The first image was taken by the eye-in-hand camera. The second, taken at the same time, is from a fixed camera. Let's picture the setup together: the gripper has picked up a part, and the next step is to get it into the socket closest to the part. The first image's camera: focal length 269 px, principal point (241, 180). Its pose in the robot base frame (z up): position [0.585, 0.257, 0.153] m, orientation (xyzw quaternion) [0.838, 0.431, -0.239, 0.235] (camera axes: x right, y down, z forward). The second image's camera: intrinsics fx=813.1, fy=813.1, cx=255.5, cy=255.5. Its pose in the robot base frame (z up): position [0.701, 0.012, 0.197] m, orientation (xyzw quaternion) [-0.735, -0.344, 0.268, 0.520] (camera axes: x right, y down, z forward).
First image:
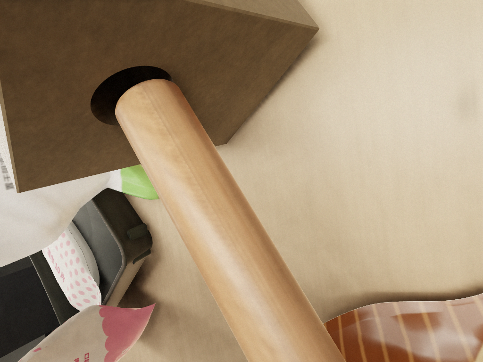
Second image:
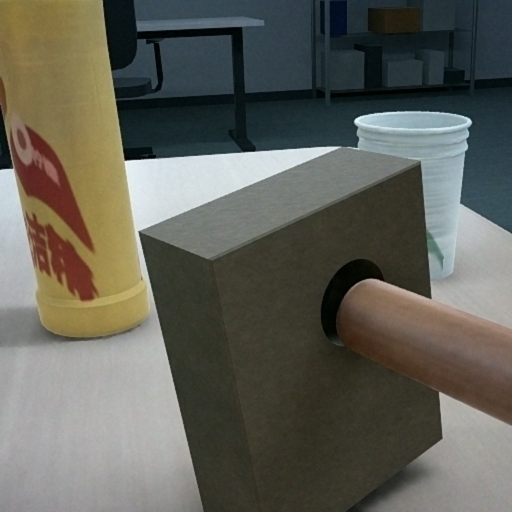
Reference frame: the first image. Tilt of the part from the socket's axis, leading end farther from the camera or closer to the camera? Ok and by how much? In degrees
1 degree closer
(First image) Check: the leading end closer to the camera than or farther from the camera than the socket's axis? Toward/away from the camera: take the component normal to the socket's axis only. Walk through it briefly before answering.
The first image: leading end at (147, 100), socket at (135, 98)
The second image: leading end at (360, 312), socket at (354, 302)
Let g be the gap along the axis, d the offset away from the first image's camera, and s the offset to the right in the first image
s ≈ 3.3 mm
In the first image it looks 2.3 mm out along the axis: 0.81 g + 0.59 d - 0.01 s = 2.3
In the second image it looks 2.4 mm across the axis (down is positive): 0.95 d + 0.31 s = 2.4
Solving: g = 1.8 mm, d = 1.4 mm
So: farther
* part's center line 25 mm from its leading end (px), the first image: (179, 157)
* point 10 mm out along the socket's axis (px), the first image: (147, 120)
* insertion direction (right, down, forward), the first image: [-0.51, -0.83, 0.20]
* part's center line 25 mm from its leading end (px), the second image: (417, 337)
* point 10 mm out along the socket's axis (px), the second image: (376, 311)
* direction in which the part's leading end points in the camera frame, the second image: [-0.61, -0.24, 0.75]
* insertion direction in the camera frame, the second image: [-0.62, -0.23, 0.75]
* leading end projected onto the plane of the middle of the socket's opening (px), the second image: (356, 311)
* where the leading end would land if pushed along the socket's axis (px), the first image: (145, 97)
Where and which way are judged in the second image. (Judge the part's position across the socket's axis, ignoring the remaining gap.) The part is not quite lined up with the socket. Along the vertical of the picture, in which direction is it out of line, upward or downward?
Downward
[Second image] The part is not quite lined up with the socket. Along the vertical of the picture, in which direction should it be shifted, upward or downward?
Upward
